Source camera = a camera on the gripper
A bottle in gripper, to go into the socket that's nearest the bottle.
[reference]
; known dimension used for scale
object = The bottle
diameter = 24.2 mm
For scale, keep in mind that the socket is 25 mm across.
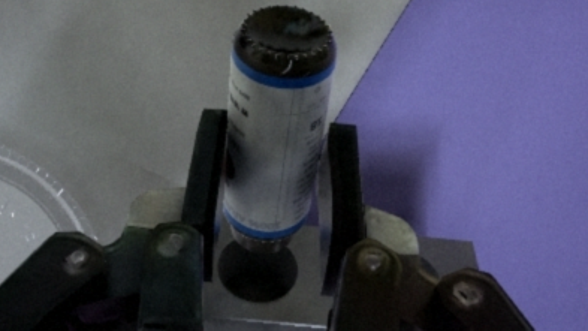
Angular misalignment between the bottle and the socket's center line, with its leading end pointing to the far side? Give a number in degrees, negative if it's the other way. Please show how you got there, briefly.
If it were straight, the bottle would be seen about 40° from end-on
It's seen about 38° from end-on
Its tail end leans 40 - 38 = 2° to the near side, so its leading end points to the far side
Final answer: +2
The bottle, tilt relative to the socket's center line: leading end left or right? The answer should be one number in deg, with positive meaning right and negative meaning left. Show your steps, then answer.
Leading end at (263,227)
50 mm back along its center line: (278,96)
If it were straight, that would be at (280,92)
The difference has a component of 1.3 px left
At about 4.12 px/mm, that's 1.3 / 4.12 = 0.3 mm
Its tail end leans asin(0.3 / 50) = 0° that way
Final answer: 0
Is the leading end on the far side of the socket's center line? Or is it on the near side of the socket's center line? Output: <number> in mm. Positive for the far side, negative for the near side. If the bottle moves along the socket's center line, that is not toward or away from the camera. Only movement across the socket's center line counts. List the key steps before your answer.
Leading end at (263,227), socket at (257,267)
Gap along the axis ≈ 23.4 mm
Pushed straight in, it lands at (256,277)
Its miss has a component of 9.9 px to the near side
Scale that way ≈ 2.72 px/mm
Offset = 9.9 / 2.72 = 3.6 mm
Final answer: -3.6
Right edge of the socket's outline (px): (297,272)
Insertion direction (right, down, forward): [-0.09, 0.80, 0.60]
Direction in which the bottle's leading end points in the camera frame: [-0.08, 0.78, 0.63]
